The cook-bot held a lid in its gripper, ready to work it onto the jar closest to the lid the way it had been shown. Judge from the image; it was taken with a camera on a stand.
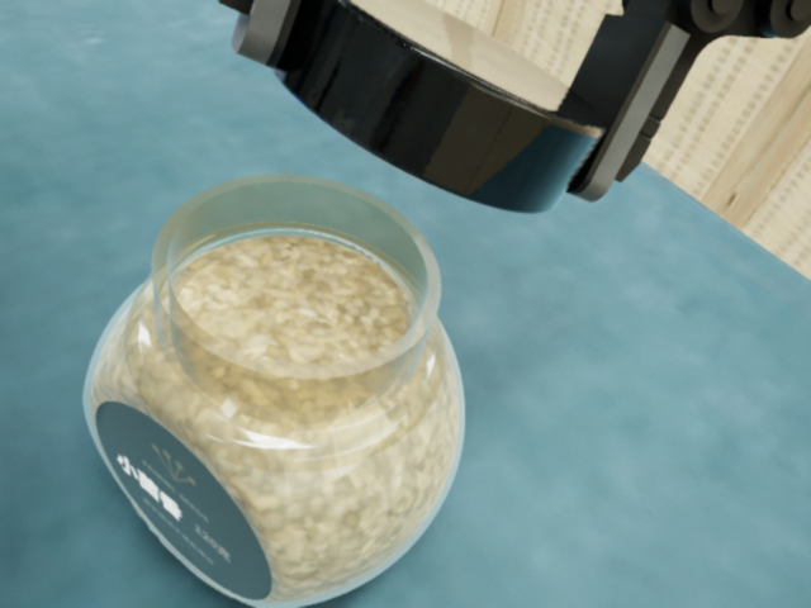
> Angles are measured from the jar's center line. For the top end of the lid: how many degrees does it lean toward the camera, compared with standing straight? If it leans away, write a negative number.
-16°
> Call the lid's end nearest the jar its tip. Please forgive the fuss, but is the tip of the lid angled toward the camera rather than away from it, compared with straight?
Yes
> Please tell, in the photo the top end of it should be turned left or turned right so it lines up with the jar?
left
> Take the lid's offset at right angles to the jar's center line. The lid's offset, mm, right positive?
18 mm
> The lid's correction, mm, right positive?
-18 mm
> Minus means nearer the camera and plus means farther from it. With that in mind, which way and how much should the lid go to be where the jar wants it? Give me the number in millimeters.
-19 mm
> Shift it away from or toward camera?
Toward
